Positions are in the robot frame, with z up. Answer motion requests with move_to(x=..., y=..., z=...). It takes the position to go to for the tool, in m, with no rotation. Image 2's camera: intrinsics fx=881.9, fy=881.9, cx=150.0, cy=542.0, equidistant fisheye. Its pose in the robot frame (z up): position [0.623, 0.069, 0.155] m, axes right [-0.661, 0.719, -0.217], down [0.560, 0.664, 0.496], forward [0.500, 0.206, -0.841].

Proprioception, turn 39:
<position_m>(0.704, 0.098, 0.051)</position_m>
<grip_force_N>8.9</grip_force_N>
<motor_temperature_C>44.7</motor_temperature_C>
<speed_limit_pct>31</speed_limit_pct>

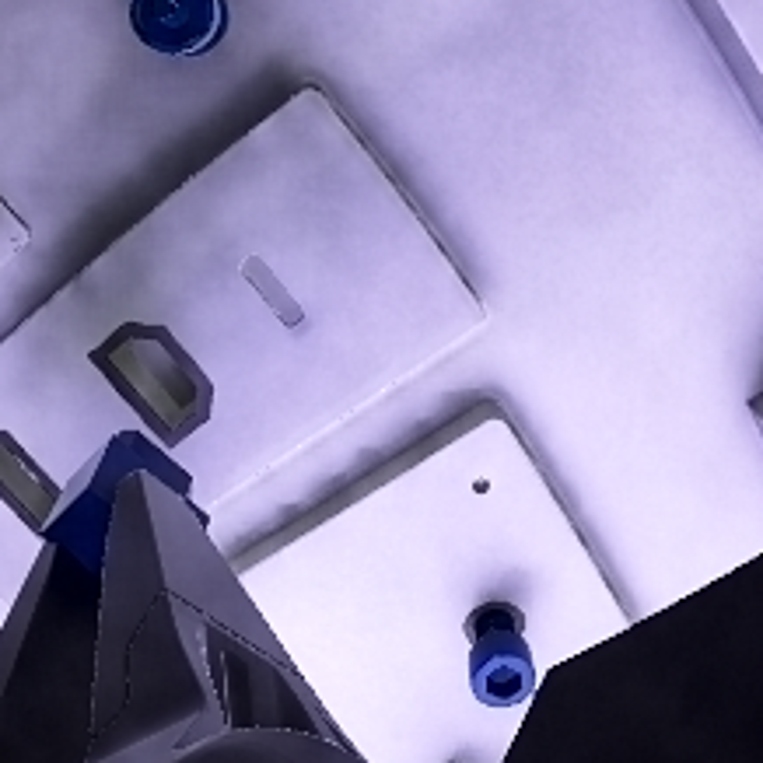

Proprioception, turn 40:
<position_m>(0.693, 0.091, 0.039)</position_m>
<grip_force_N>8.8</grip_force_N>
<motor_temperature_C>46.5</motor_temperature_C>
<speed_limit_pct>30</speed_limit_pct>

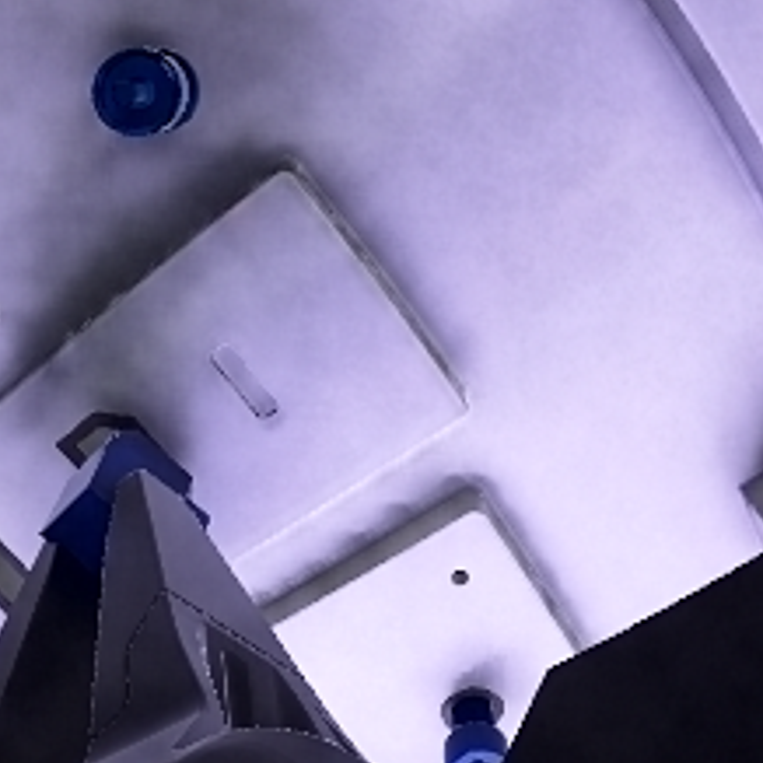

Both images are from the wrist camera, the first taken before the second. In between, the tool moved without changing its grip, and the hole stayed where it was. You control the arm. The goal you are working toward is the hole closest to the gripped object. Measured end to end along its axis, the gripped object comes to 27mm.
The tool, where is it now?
(0.693, 0.091, 0.039)
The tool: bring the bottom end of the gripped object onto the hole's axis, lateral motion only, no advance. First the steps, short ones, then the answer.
Now at (0.693, 0.091, 0.039)
Move by (0.005, -0.002, 0.000)
x: 0.693 + 0.005 = 0.698
y: 0.091 - 0.002 = 0.089
z: 0.039 + 0.000 = 0.039
Final answer: move_to(x=0.698, y=0.089, z=0.039)
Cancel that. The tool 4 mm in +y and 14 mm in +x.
move_to(x=0.707, y=0.095, z=0.039)
